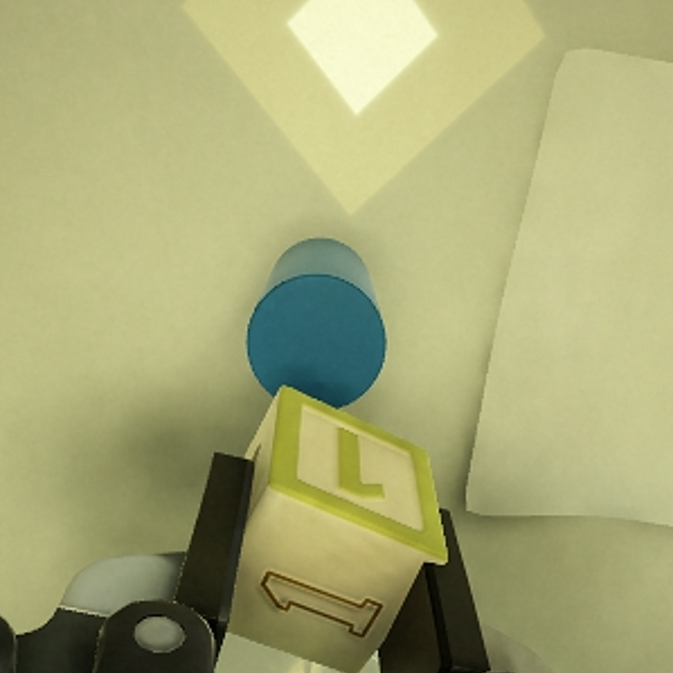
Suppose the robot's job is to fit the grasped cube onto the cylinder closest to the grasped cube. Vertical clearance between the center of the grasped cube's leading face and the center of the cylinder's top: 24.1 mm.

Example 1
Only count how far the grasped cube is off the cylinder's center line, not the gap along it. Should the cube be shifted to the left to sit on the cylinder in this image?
Yes
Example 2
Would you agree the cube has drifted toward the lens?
No
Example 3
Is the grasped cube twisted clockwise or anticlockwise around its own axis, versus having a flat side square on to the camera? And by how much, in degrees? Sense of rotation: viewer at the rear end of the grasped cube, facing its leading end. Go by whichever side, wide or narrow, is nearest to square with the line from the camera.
23.7° clockwise
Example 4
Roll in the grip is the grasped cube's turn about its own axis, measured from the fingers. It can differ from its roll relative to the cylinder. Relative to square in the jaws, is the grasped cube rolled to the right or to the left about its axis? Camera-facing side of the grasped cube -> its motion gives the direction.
right
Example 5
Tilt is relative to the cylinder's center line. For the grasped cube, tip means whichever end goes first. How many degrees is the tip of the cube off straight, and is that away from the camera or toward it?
10.5°, toward the camera
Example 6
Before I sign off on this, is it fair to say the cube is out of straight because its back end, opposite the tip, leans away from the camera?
Yes
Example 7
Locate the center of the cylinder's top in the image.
[316, 346]
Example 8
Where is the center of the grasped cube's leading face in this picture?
[320, 479]
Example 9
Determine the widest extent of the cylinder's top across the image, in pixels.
141
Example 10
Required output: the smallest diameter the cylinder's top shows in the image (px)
136
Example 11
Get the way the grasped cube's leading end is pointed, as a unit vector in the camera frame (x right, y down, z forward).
[0.01, -0.59, 0.80]
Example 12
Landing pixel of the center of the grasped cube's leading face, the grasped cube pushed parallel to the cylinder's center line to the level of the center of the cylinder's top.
[321, 431]
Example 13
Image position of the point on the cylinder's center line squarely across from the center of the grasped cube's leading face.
[313, 382]
